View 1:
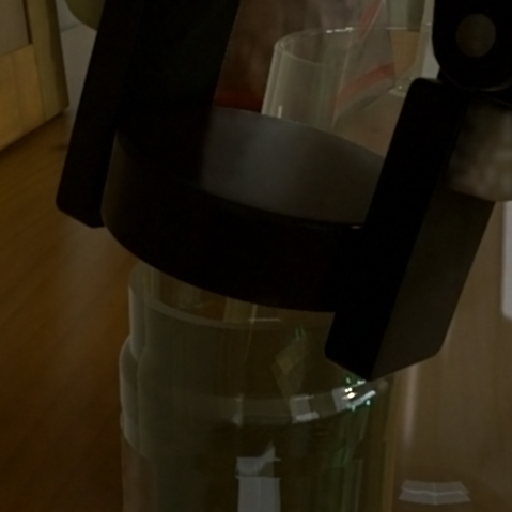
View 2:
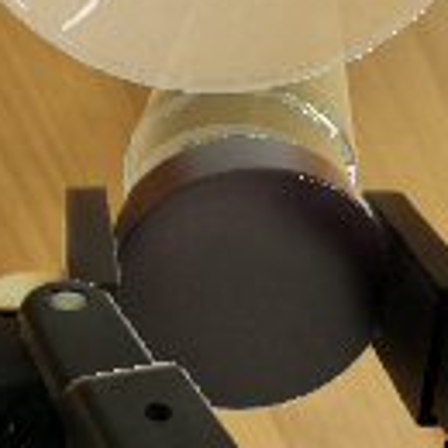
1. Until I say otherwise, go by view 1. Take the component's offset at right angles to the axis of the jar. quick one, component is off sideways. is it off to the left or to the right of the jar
to the left
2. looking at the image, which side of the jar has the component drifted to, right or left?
left
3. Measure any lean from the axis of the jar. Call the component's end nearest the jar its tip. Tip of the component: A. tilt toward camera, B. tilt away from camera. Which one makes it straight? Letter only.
A
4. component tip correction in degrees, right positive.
12
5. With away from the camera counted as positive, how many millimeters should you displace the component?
2.2 mm
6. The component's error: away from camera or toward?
Toward the camera.
